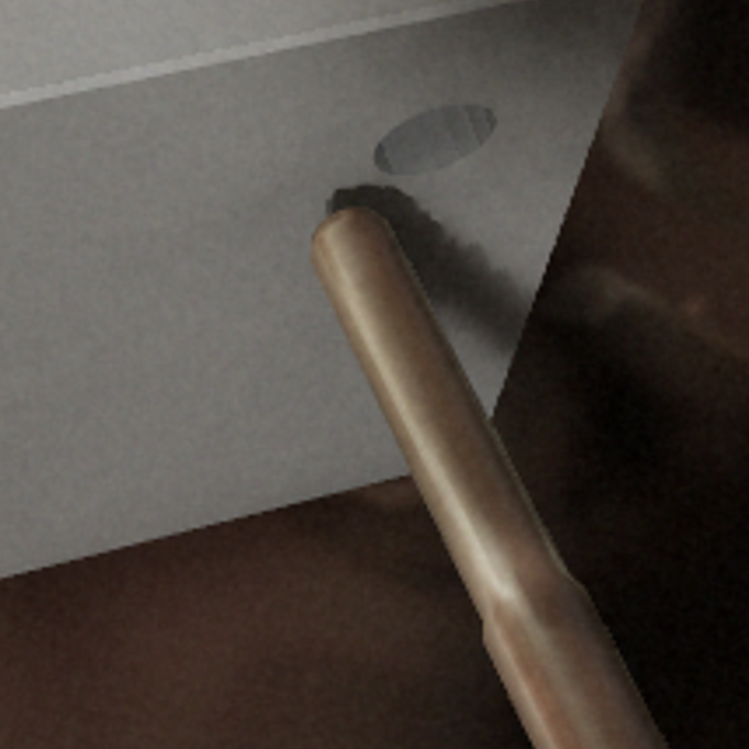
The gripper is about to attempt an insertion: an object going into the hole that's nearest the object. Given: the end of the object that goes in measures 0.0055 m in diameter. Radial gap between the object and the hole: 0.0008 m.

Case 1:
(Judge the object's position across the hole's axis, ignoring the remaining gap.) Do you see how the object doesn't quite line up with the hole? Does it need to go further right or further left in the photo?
It needs to go further right.
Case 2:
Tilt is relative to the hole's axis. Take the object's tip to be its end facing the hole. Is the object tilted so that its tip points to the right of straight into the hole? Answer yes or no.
no
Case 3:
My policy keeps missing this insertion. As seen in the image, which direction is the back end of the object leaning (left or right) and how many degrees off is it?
Right, 6 degrees
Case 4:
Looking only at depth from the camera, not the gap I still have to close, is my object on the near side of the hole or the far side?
It's on the near side.
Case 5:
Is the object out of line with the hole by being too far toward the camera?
Yes
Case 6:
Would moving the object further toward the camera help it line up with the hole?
No
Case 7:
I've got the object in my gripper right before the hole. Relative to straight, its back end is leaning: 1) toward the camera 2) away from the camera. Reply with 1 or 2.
1
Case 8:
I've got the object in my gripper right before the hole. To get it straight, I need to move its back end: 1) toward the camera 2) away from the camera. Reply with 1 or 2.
2
